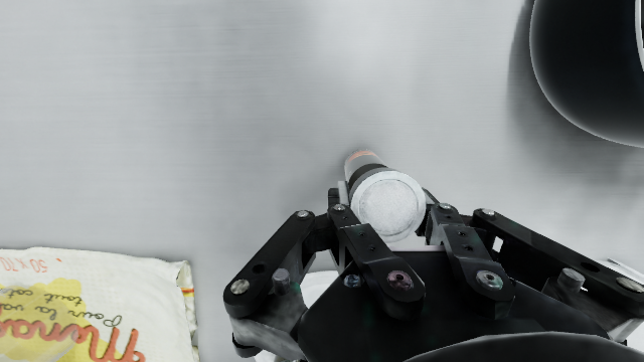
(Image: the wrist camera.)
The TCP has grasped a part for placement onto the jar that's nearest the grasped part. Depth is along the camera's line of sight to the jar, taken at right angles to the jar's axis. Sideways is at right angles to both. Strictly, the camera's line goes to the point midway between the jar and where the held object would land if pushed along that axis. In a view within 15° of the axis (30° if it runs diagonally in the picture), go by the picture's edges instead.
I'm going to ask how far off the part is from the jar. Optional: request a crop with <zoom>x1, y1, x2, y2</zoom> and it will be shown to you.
<zoom>290, 110, 440, 260</zoom>
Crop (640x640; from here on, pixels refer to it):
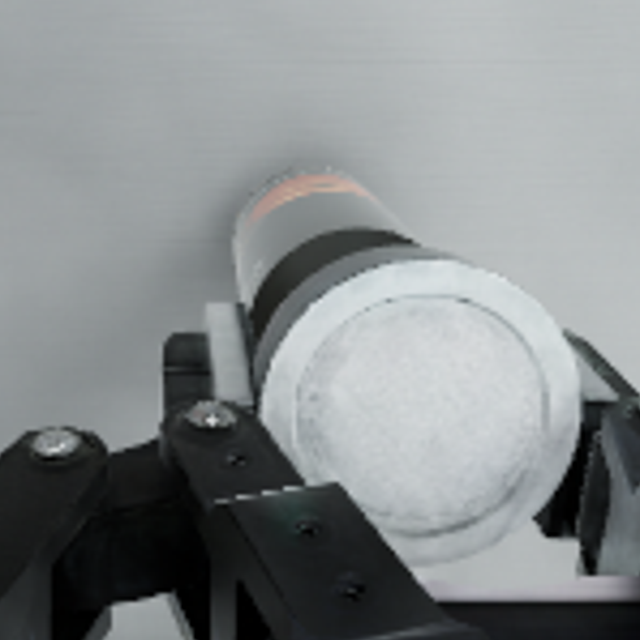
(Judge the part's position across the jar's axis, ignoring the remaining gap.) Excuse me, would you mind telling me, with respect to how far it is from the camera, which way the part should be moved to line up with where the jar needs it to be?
Farther from the camera
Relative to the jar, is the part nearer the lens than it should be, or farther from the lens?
Nearer
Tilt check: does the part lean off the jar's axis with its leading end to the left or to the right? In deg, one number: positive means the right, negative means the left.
-4.5
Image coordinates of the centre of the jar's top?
(356, 334)
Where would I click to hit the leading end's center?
(396, 390)
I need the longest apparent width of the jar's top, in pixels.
221 px
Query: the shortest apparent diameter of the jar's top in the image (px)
205 px
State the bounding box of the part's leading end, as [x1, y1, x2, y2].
[249, 245, 543, 527]
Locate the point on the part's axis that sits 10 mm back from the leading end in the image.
(415, 412)
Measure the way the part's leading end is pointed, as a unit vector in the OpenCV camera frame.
[0.00, -0.20, 0.98]
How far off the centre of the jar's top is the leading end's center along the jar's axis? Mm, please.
Can't tell exactly from this far: roughly 32 to 53 mm. A closer look would help.
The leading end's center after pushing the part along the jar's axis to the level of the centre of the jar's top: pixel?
(347, 299)
